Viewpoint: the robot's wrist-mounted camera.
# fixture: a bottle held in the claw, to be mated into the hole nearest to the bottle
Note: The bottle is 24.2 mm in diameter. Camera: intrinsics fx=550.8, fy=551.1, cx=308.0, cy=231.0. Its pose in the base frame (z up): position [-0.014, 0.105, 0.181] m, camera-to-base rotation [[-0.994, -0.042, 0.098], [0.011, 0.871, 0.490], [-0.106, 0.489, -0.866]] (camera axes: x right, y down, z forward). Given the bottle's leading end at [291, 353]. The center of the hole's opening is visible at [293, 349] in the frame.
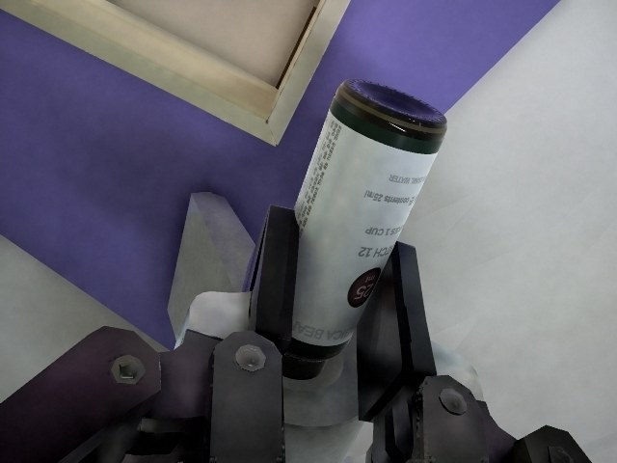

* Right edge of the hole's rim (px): [343, 368]
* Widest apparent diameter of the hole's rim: 105 px
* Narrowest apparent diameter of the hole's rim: 72 px
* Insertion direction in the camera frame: [-0.28, 0.82, 0.50]
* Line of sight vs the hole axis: 48°
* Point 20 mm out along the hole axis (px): [315, 291]
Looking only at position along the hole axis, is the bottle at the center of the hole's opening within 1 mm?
Yes
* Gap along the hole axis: 0.7 mm
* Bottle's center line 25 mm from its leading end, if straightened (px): [319, 279]
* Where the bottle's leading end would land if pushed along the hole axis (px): [290, 355]
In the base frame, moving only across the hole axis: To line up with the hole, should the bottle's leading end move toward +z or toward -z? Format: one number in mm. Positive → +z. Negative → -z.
-2.6
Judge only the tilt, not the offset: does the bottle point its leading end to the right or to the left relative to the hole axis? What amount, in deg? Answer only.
1° left
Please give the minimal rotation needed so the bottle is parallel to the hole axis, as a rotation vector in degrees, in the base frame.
[-3, 1, 2]
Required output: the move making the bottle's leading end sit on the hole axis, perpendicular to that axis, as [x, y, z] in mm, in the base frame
[-0.4, 0.1, -2.6]
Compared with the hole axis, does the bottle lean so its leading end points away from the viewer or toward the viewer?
Toward
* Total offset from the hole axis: 2.7 mm
